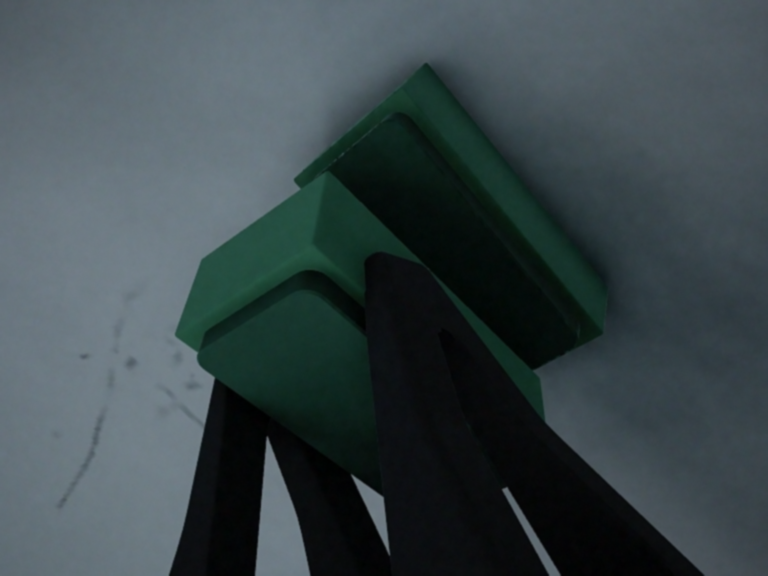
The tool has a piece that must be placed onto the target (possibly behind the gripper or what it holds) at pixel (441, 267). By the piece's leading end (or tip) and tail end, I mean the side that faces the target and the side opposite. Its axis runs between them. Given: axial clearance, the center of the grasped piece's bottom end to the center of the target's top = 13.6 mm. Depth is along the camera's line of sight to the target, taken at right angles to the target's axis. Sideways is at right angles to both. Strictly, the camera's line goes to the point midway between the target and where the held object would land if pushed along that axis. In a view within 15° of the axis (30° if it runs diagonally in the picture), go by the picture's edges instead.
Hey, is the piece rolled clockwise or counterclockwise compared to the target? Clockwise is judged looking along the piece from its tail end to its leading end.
Clockwise

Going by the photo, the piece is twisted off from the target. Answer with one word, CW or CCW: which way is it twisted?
CW

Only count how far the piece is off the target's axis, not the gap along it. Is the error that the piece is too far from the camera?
Yes

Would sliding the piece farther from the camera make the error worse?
Yes

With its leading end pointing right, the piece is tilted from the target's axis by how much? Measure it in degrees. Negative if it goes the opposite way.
-17

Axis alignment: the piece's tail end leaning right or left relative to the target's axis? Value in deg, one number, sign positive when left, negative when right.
-17

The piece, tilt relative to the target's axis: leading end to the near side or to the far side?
Near side

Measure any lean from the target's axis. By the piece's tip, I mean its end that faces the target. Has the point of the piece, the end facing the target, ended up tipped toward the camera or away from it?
Toward the camera
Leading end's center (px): [380, 322]
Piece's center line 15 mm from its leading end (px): [375, 382]
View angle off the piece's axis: 45°
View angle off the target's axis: 31°
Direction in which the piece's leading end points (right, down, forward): [0.06, -0.67, 0.74]
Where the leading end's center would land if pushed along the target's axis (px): [399, 288]
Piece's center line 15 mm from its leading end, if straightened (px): [354, 367]
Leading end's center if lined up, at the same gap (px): [424, 301]
